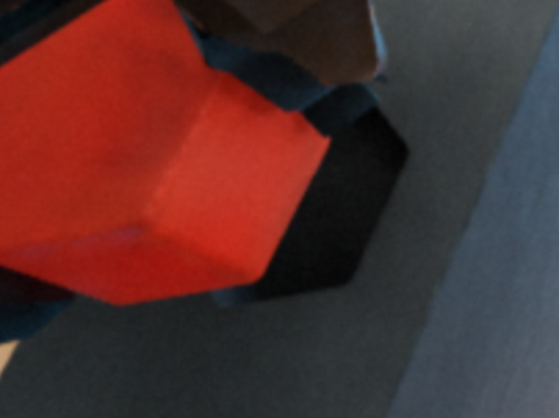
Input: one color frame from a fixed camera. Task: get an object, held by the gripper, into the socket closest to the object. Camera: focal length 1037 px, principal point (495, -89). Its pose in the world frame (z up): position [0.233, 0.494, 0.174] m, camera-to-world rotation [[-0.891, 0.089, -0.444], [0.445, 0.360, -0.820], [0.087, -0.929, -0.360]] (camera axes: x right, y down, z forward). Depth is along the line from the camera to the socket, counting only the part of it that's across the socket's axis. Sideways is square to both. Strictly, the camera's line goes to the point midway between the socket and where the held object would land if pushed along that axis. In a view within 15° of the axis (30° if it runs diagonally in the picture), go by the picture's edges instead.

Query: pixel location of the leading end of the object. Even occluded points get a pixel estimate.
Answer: (195, 164)
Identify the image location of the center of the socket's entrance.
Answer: (285, 177)
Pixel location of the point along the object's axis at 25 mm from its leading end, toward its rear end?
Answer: (79, 91)
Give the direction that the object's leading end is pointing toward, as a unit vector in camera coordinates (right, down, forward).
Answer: [0.22, 0.50, 0.84]
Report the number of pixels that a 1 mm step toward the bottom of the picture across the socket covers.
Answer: 7.7
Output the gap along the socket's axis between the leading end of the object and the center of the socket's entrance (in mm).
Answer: 17.2 mm
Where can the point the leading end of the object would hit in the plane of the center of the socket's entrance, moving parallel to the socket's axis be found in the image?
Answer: (262, 201)
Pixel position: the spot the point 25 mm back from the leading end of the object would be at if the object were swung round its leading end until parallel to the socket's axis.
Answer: (66, 91)
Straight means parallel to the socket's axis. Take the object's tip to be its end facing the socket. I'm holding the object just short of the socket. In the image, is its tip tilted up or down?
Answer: Down
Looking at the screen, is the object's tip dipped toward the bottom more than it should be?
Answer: Yes
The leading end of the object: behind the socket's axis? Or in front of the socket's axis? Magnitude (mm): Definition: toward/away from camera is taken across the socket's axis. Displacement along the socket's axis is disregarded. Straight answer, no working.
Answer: Behind, 1.1 mm
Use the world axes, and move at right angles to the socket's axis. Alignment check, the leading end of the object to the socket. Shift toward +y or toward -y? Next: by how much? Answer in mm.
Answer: -y, 0.5 mm
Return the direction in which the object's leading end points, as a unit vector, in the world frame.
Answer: [-0.53, -0.41, -0.75]
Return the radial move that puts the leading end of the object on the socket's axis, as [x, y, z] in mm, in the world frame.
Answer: [-3.3, -0.5, 2.8]
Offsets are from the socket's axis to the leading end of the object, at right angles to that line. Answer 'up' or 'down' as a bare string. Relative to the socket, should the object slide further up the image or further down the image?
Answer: up
